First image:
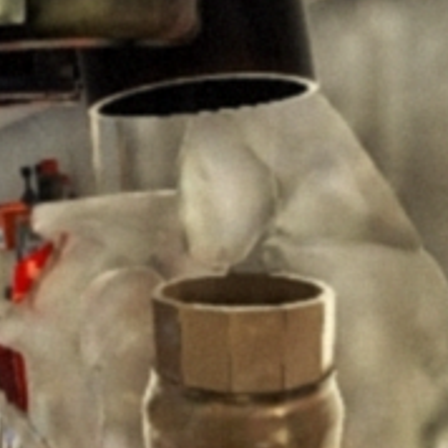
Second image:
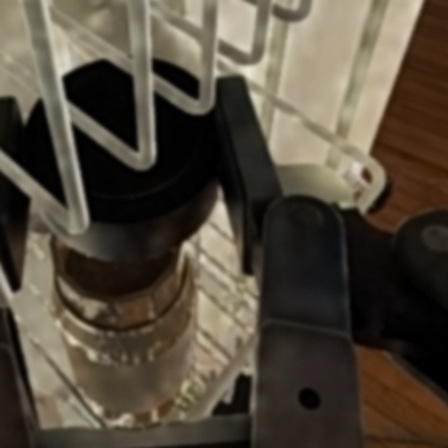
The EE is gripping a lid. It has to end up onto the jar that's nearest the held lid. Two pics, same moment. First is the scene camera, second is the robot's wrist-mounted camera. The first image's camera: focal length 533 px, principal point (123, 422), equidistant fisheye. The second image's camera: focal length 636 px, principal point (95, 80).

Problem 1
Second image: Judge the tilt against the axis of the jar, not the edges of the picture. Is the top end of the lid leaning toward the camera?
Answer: Yes
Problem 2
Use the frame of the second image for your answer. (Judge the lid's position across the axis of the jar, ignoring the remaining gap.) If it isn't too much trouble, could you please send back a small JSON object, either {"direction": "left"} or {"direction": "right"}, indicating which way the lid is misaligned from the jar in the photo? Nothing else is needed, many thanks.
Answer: {"direction": "right"}
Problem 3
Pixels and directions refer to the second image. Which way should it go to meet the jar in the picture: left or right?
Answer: Left
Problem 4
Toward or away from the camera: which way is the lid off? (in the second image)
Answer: Toward the camera
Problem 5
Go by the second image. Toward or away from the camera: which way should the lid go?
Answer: Away from the camera
